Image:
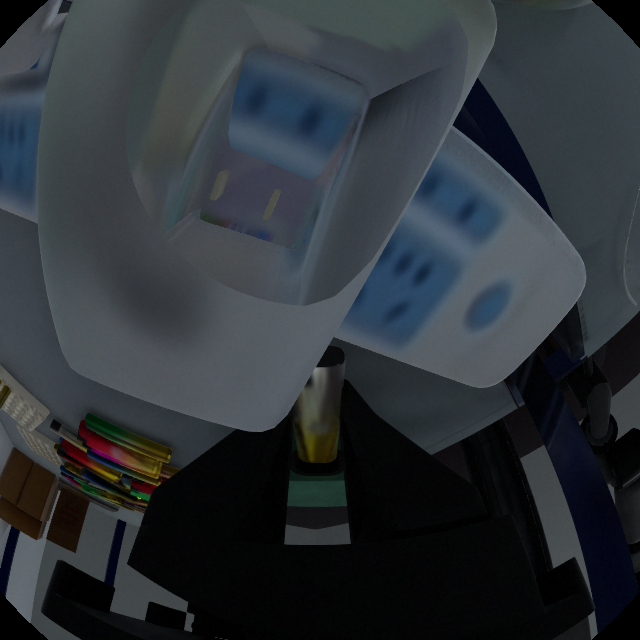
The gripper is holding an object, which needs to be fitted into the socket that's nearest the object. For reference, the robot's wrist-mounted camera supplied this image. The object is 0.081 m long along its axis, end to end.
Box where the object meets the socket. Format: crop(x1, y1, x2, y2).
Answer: crop(250, 380, 400, 530)
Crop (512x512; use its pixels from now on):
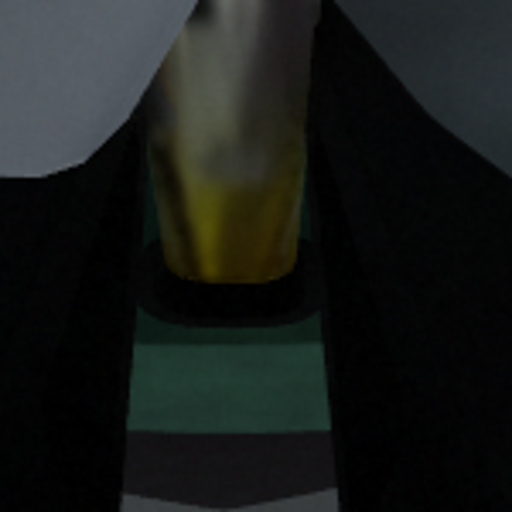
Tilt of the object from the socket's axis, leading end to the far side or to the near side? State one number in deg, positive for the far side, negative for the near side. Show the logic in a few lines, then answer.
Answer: If it were straight, the object would be seen about 25° from end-on
It's seen about 24° from end-on
Its tail end leans 25 - 24 = 1° to the near side, so its leading end points to the far side
=> +1
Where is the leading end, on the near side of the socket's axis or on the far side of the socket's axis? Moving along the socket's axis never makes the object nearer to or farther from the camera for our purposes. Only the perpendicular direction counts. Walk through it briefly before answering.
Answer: Leading end at (230, 258), socket at (230, 278)
Gap along the axis ≈ 2.5 mm
Pushed straight in, it lands at (231, 264)
Its miss has a component of 14.3 px to the far side
Scale that way ≈ 5.39 px/mm
Offset = 14.3 / 5.39 = 2.7 mm
=> Far side
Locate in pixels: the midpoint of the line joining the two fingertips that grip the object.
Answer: (224, 38)
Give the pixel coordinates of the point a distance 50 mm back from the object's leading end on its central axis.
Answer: (225, 89)
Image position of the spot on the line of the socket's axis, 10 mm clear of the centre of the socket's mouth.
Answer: (228, 253)
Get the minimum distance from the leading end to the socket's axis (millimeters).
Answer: 2.7 mm
